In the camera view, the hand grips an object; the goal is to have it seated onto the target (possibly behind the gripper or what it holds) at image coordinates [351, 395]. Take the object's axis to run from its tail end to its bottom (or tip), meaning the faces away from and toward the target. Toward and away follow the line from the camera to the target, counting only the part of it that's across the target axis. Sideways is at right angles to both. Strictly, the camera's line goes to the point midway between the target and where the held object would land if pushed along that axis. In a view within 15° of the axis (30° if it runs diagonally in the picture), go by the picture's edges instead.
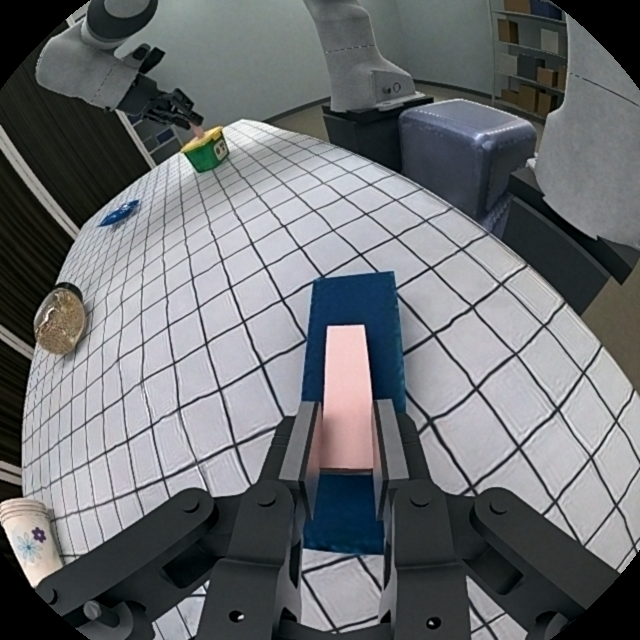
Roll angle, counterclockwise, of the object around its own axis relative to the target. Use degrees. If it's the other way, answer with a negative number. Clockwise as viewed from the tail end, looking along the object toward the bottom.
3
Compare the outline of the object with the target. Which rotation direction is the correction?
Clockwise
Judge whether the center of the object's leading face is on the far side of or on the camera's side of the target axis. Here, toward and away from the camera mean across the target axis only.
Camera's side
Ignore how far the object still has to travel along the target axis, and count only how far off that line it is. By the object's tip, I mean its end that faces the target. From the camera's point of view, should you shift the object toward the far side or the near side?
The far side
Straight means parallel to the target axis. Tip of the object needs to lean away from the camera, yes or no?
Yes
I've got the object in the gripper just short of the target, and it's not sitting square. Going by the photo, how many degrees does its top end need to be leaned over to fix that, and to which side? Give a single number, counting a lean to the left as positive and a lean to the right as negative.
12°
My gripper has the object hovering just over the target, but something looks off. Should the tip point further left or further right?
Further right.
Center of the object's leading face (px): (346, 392)
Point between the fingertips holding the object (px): (346, 432)
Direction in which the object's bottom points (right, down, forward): [0.12, 0.72, 0.68]
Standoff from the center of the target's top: 16.6 mm
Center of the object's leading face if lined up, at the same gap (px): (346, 384)
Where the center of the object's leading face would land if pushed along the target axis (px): (352, 402)
